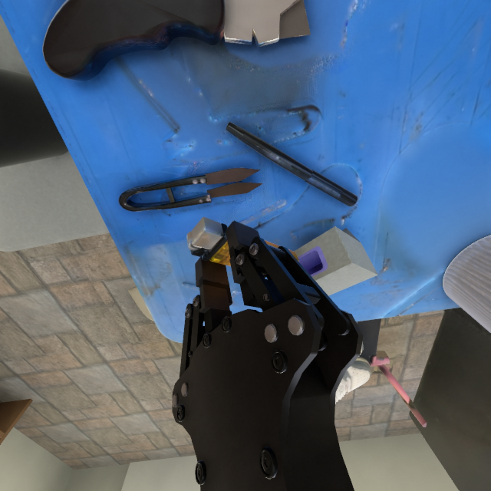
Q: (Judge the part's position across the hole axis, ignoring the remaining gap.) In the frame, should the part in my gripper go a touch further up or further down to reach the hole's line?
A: up

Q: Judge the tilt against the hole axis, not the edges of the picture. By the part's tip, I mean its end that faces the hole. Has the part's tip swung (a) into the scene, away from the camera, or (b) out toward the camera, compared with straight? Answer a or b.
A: b

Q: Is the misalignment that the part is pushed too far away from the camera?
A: Yes

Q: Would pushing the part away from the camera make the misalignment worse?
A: Yes

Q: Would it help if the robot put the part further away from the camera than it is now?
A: No

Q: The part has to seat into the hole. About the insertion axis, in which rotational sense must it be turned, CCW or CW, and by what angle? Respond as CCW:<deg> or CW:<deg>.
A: CW:6

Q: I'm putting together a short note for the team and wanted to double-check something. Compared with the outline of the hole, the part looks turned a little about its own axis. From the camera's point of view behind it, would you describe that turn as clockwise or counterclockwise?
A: Counterclockwise
